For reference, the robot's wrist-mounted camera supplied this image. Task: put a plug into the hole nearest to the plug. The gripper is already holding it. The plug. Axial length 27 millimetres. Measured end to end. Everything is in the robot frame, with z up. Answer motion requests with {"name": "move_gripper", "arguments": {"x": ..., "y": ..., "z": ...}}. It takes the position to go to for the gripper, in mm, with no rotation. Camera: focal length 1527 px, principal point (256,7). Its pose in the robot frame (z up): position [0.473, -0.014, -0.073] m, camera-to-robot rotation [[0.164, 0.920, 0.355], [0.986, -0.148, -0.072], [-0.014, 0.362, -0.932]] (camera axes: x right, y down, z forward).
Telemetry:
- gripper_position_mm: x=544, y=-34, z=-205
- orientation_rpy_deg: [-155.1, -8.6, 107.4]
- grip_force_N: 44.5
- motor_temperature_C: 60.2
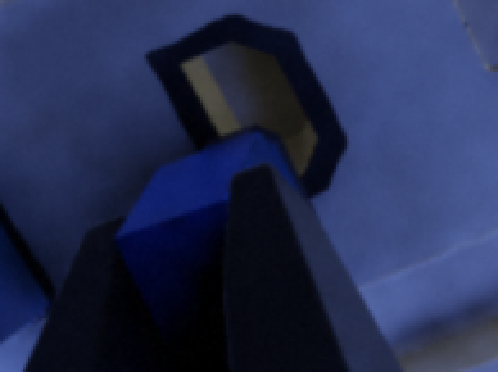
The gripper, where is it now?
x=544, y=-34, z=-205
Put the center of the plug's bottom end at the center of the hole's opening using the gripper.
{"name": "move_gripper", "arguments": {"x": 537, "y": -35, "z": -209}}
